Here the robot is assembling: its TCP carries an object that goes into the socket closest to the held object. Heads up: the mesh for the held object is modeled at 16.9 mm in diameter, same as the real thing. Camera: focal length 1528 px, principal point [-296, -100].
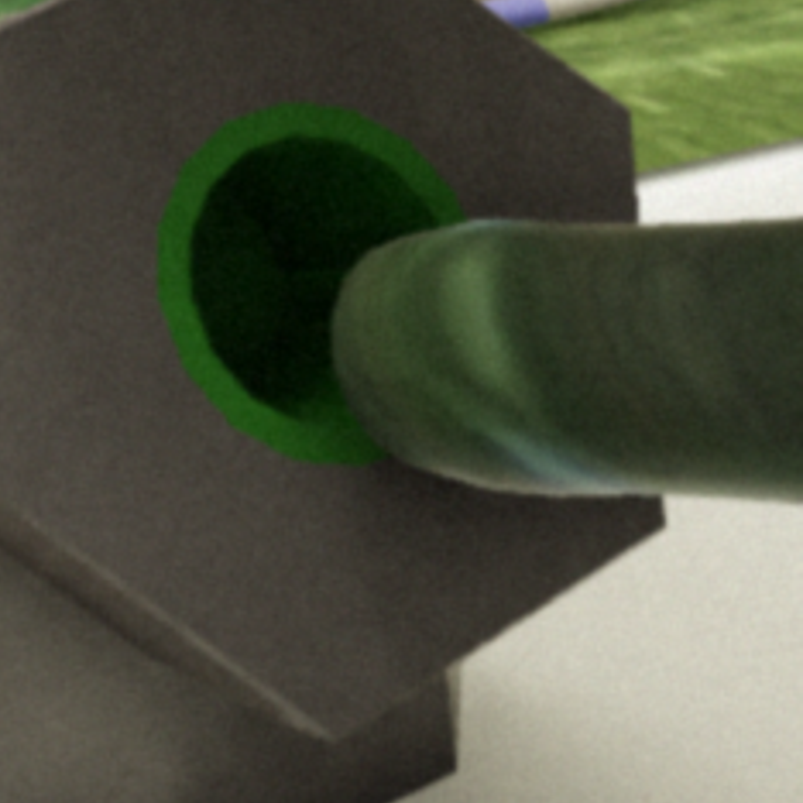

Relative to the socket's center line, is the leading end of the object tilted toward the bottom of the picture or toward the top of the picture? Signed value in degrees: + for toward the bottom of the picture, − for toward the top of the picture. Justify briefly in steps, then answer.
Leading end at [401, 352]
20 mm back along its center line: [651, 357]
If it were straight, that would be at [605, 358]
The difference has a component of 1.0 px toward the top of the picture
At about 18.14 px/mm, that's 1.0 / 18.14 = 0.1 mm
Its rear end leans asin(0.1 / 20) = 0° that way
Final answer: 0

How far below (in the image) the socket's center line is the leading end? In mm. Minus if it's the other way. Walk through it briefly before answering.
Leading end at [401, 352], socket at [323, 278]
Gap along the axis ≈ 6.7 mm
Pushed straight in, it lands at [347, 351]
Its miss has a component of 73.1 px toward the bottom of the picture
Scale that way ≈ 13.89 px/mm
Offset = 73.1 / 13.89 = 5.3 mm
Final answer: +5.3

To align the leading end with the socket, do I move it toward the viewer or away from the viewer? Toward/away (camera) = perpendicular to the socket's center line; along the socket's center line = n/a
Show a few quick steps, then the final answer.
Leading end at [401, 352], socket at [323, 278]
Gap along the axis ≈ 6.7 mm
Pushed straight in, it lands at [347, 351]
Its miss has a component of 15.7 px away from the viewer
Scale that way ≈ 12.29 px/mm
Offset = 15.7 / 12.29 = 1.3 mm
Final answer: Toward

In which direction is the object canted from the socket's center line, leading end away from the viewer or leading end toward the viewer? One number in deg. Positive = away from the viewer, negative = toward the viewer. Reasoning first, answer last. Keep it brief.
If it were straight, the object would be seen about 33° from end-on
It's seen about 42° from end-on
Its rear end leans 42 - 33 = 9° away from the viewer, so its leading end points toward the viewer
Final answer: -9

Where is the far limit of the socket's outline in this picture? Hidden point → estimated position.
[455, 277]

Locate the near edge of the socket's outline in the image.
[188, 279]

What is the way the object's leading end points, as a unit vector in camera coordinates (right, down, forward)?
[-0.32, 0.26, 0.91]

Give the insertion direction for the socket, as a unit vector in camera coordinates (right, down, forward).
[-0.16, 0.26, 0.95]
